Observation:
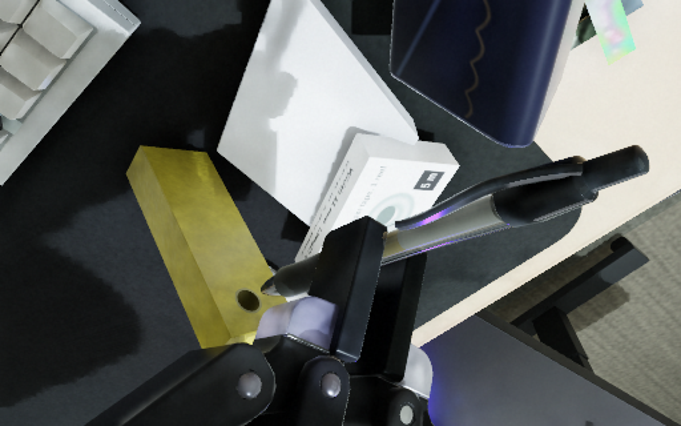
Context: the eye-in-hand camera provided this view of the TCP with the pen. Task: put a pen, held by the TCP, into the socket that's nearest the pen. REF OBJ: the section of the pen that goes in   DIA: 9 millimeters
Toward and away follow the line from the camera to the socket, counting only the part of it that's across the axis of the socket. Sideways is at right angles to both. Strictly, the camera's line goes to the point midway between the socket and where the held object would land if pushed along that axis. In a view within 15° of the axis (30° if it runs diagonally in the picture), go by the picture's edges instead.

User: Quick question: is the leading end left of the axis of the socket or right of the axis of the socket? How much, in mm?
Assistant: Right, 2.0 mm
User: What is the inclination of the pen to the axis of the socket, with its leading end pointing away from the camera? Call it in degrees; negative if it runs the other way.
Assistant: 23
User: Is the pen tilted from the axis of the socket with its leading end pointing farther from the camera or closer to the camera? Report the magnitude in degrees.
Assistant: Farther, 23°
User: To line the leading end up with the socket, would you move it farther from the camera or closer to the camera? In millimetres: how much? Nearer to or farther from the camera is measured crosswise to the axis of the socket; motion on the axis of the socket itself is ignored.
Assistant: Closer, 3.3 mm
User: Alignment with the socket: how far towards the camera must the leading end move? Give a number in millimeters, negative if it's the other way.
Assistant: 3.3
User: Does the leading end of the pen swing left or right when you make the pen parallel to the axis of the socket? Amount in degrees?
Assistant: Right, 14°
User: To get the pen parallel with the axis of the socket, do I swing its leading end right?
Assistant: Yes
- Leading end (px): (264, 289)
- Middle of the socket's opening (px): (248, 300)
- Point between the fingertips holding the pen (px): (375, 242)
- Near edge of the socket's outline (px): (242, 307)
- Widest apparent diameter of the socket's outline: 25 px
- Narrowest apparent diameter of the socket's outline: 18 px
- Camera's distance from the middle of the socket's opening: 19.8 cm
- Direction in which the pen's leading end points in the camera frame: [-0.58, 0.28, 0.77]
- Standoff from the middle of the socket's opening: 6.6 mm
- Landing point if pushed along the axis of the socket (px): (256, 299)
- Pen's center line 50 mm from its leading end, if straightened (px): (338, 205)
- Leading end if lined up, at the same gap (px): (256, 290)
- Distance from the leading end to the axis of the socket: 3.9 mm
